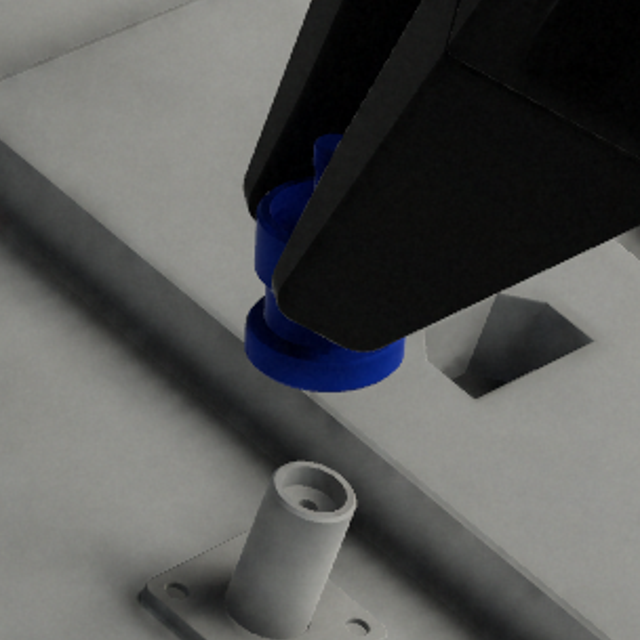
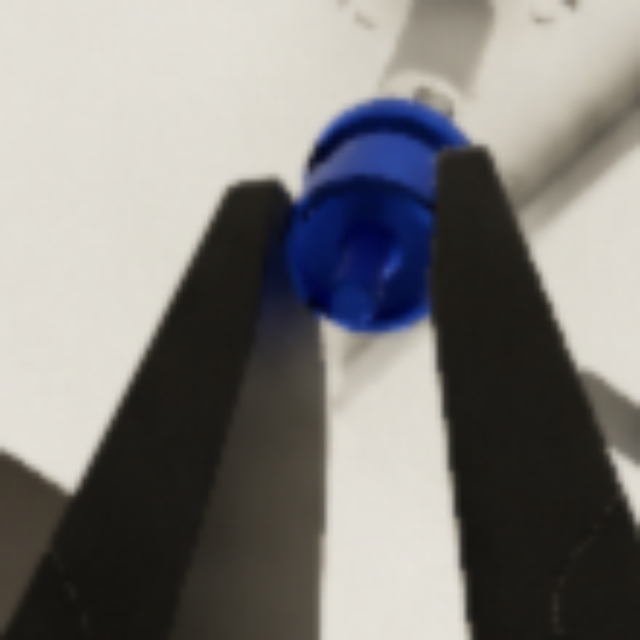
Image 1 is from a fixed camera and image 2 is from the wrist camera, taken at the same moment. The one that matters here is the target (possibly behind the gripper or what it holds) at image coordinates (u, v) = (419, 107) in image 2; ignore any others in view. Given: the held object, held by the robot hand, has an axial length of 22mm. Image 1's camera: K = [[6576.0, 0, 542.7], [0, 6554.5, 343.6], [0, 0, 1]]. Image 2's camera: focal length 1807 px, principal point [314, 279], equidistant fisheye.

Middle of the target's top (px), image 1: [314, 489]
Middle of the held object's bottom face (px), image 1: [324, 352]
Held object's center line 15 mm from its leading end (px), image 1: [331, 210]
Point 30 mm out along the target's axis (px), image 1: [412, 241]
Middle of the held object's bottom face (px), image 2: [395, 177]
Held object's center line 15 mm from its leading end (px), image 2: [366, 258]
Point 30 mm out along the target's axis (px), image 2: [332, 335]
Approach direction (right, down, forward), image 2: [0.27, -0.66, 0.70]
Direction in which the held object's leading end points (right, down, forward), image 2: [0.18, -0.46, 0.87]
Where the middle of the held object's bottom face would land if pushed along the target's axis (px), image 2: [433, 77]
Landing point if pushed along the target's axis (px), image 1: [278, 469]
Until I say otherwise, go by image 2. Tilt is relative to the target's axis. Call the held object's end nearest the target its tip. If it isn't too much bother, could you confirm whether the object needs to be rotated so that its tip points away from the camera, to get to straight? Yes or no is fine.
No
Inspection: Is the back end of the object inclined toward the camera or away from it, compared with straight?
The back end is inclined 16° toward the camera.
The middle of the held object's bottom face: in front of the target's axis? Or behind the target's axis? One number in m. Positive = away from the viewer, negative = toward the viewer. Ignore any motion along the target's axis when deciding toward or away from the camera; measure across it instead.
-0.0038
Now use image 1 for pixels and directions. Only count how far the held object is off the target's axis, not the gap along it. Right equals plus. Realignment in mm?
3.7 mm
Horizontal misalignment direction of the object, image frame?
left
